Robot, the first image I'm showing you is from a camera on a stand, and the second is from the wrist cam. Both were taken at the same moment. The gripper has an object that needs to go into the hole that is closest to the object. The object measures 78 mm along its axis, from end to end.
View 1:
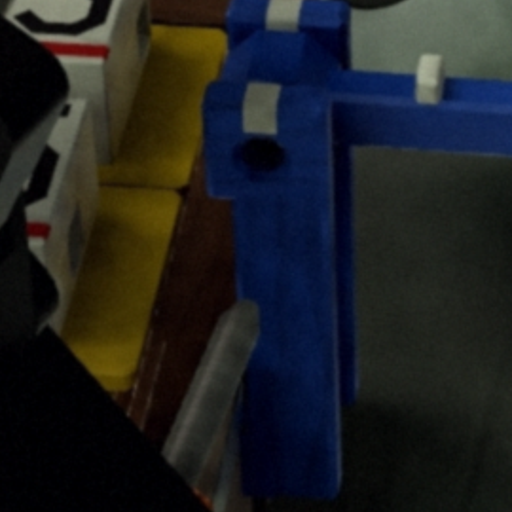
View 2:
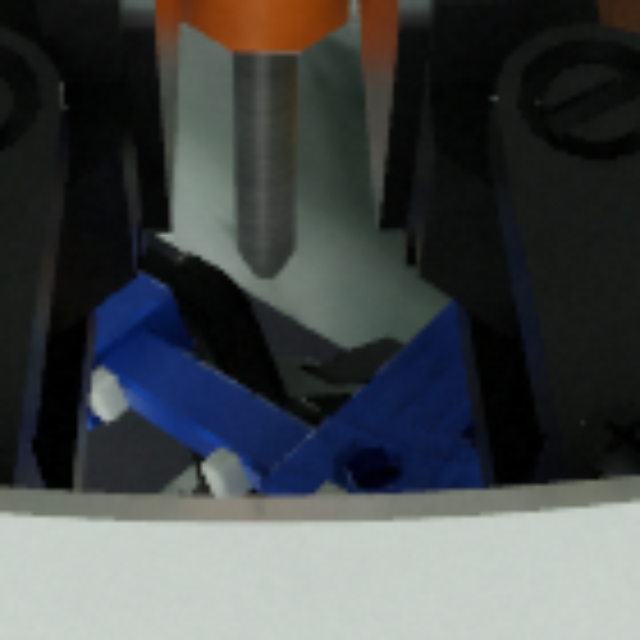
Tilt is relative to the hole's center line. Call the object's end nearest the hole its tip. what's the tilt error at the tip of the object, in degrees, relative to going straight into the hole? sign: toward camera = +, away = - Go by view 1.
+11°
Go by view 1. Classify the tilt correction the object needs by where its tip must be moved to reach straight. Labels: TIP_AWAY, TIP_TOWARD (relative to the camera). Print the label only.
TIP_AWAY
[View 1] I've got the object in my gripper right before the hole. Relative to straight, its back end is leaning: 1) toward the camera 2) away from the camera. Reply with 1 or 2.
2
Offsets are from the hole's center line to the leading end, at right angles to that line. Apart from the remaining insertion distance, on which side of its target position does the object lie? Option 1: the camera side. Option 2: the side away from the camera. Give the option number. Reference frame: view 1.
1
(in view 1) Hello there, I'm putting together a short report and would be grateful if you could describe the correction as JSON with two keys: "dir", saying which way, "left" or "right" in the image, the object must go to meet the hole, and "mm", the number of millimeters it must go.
{"dir": "left", "mm": 3.3}
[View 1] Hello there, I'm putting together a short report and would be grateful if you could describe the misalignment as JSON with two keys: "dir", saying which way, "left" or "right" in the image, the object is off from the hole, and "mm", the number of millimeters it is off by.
{"dir": "right", "mm": 3.3}
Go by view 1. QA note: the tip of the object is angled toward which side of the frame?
Right
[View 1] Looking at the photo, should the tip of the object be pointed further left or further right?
It should be pointed further left.
